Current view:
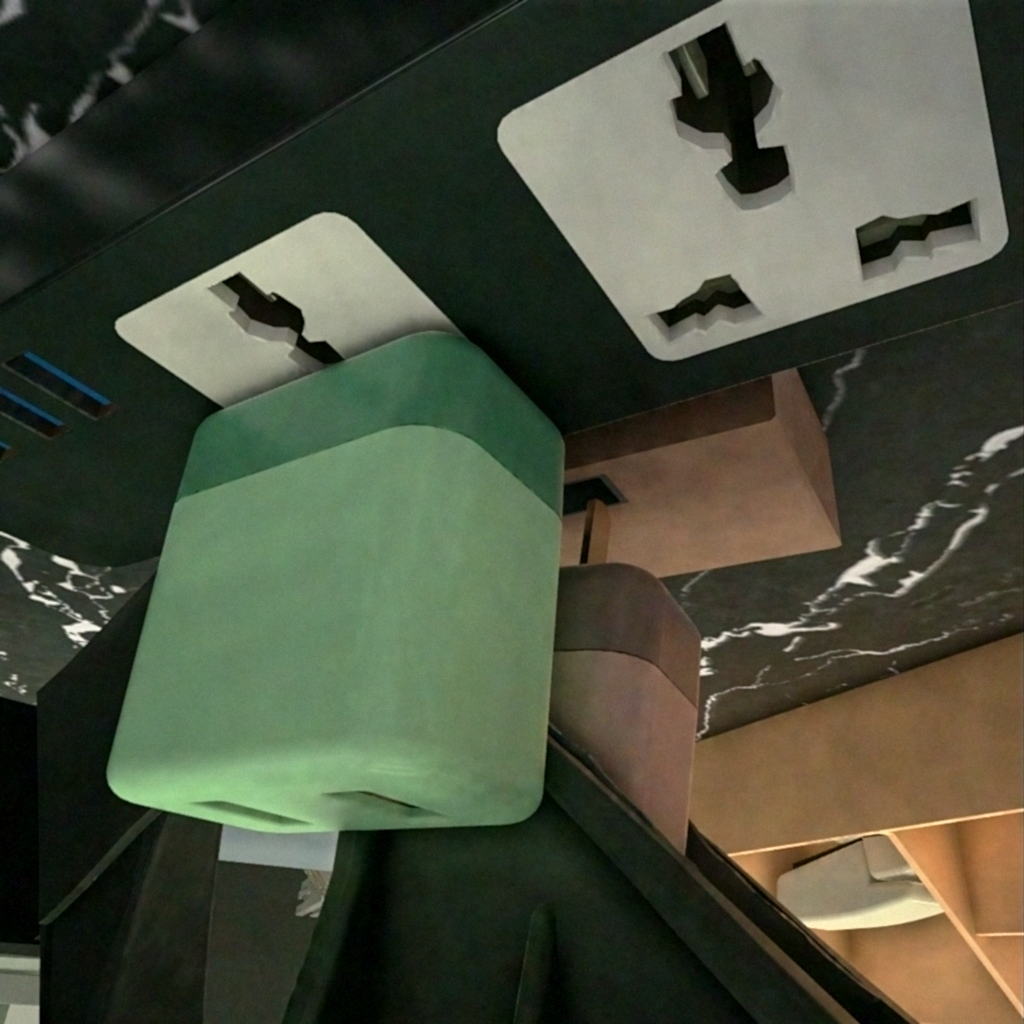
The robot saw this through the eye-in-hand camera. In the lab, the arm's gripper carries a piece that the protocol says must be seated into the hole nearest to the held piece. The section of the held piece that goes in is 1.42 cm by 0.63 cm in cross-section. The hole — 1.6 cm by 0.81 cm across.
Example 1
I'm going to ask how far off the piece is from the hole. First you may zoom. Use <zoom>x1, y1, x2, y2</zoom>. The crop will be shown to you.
<zoom>490, 390, 670, 570</zoom>
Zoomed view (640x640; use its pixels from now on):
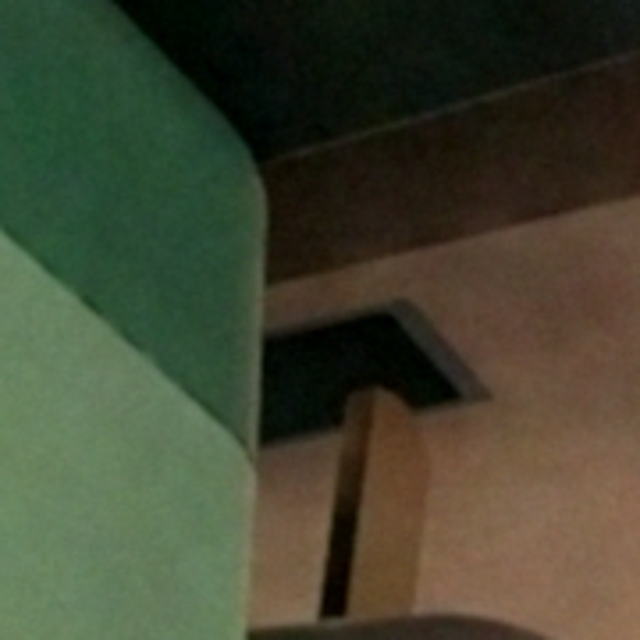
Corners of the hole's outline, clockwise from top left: [60, 387], [388, 310], [466, 398], [148, 468]
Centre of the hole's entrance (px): [262, 393]
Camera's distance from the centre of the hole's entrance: 13.6 cm
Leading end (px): [260, 424]
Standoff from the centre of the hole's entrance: 1.6 mm
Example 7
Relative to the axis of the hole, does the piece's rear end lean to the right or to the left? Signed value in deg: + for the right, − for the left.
-6
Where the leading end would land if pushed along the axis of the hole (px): [262, 392]
